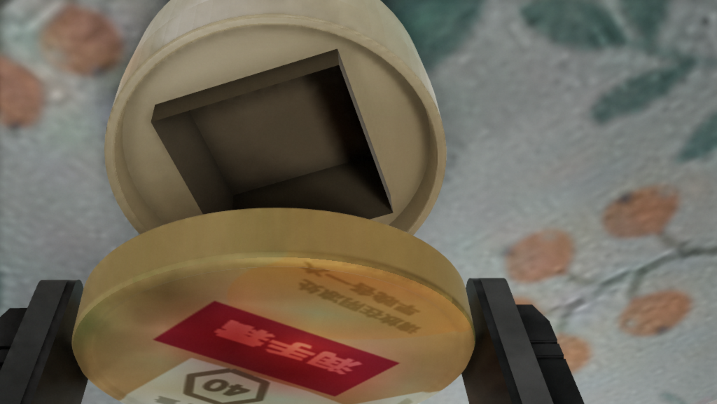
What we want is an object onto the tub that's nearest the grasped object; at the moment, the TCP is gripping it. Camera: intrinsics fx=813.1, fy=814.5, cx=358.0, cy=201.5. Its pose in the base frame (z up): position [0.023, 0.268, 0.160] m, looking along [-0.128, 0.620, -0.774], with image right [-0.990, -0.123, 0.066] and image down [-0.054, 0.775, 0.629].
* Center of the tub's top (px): (278, 170)
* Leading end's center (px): (278, 315)
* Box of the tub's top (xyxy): [106, 16, 446, 289]
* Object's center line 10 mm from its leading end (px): (278, 362)
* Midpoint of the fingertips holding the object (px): (279, 309)
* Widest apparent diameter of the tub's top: 340 px
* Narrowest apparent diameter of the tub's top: 272 px
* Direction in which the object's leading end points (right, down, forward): [-0.05, -0.81, 0.58]
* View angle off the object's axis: 62.2°
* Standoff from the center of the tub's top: 21 mm
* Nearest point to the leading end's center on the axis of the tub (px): (277, 239)
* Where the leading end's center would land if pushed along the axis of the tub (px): (279, 244)

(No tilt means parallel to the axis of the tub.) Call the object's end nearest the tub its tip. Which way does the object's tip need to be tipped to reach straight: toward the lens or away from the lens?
Away from the lens, by 15.3°.

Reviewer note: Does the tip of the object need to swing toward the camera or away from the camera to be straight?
The tip needs to swing 15.3° away from the camera.

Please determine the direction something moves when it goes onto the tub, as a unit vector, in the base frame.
[0.00, 0.00, -1.00]

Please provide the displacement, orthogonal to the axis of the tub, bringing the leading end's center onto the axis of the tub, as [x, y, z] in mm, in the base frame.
[1.4, -19.8, 0.0]

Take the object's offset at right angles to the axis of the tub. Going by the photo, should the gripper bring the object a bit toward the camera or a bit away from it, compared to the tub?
A bit toward the camera, 20 mm.

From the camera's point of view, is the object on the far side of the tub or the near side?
The far side

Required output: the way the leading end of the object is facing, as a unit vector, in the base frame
[0.02, -0.26, -0.96]

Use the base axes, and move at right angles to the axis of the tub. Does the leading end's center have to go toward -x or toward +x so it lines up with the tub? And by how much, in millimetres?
+x, 1 mm

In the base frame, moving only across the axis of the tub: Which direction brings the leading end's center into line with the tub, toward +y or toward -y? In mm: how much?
-y, 20 mm
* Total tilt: 15.3°
